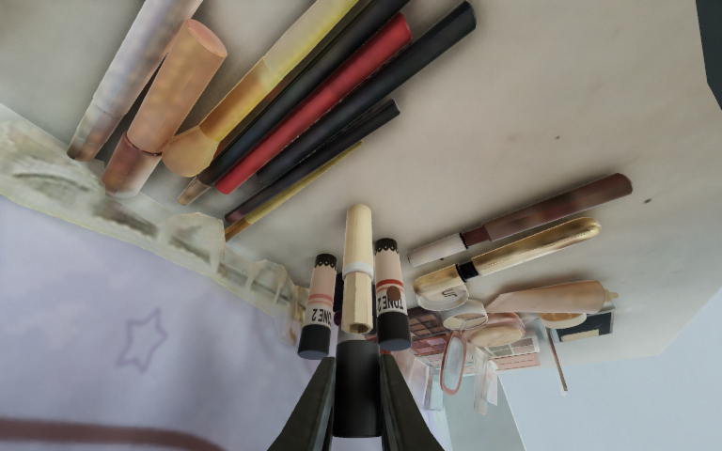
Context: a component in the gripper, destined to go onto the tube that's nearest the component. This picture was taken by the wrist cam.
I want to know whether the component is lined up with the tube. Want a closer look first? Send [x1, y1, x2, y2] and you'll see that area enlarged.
[260, 281, 430, 451]
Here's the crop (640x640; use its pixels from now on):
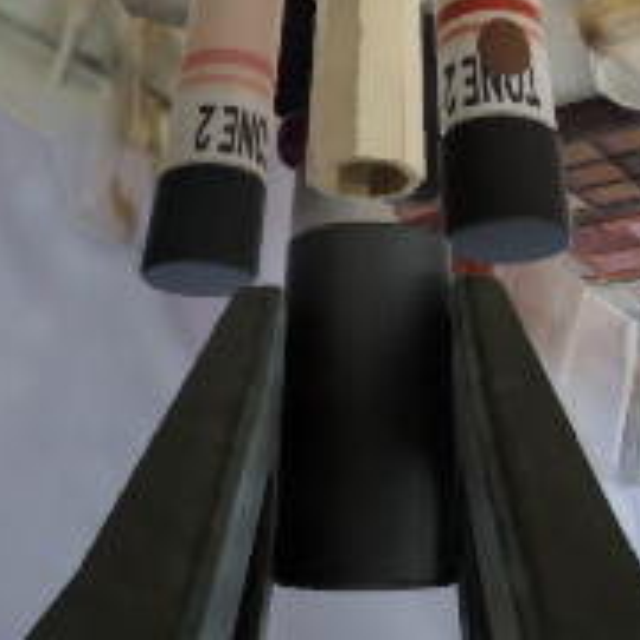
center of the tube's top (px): [365, 180]
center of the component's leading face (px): [368, 238]
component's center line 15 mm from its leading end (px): [367, 398]
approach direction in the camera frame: [0.01, -0.70, 0.71]
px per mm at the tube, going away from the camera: 3.3
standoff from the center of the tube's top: 0.64 cm
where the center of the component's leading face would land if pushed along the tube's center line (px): [369, 180]
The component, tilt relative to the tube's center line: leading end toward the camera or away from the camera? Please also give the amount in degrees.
7 degrees toward
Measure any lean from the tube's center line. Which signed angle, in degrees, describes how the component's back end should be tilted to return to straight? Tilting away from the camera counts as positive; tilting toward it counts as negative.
-7°
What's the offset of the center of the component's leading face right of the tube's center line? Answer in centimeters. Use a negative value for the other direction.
0.05
